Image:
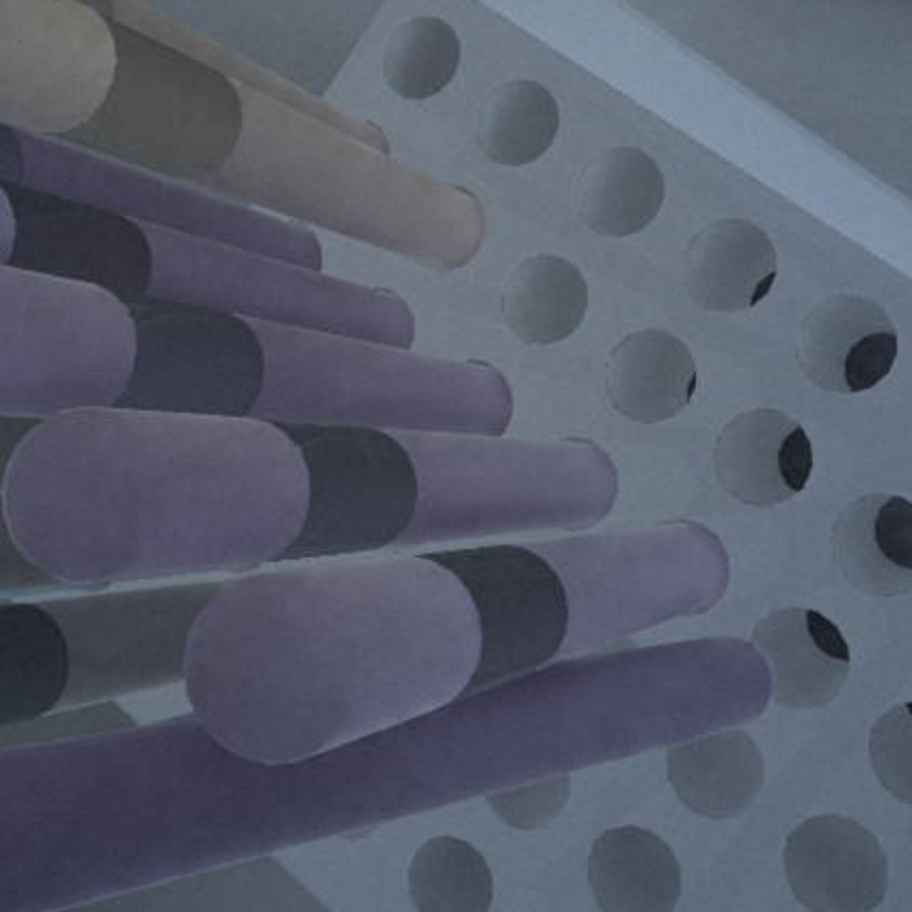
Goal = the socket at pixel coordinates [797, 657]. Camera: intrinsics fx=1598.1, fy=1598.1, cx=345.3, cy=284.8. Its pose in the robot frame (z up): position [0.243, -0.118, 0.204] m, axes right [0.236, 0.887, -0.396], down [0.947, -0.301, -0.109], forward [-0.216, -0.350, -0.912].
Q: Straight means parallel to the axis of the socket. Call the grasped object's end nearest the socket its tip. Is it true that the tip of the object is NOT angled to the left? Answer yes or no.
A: yes
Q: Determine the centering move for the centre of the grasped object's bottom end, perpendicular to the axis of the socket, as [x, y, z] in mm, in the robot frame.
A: [-0.5, 5.7, 0.0]
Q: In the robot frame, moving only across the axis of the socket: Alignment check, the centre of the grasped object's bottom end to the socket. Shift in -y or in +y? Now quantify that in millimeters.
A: 5.7 mm +y
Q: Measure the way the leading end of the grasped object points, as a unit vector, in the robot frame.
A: [0.07, 0.25, -0.97]
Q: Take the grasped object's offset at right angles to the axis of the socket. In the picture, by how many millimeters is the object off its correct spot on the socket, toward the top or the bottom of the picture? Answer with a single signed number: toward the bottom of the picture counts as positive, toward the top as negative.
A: +1.9 mm
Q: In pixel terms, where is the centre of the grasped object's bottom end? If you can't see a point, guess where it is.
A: x=735, y=679
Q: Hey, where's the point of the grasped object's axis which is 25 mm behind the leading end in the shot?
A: x=605, y=707
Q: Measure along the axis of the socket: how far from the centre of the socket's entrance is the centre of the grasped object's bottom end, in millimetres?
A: Unclear when looking along the axis: roughly 0 to 8 mm. A side view would help.
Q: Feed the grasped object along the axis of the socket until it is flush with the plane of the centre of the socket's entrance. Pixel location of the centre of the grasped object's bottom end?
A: x=741, y=675
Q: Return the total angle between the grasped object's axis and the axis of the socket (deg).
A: 15.0
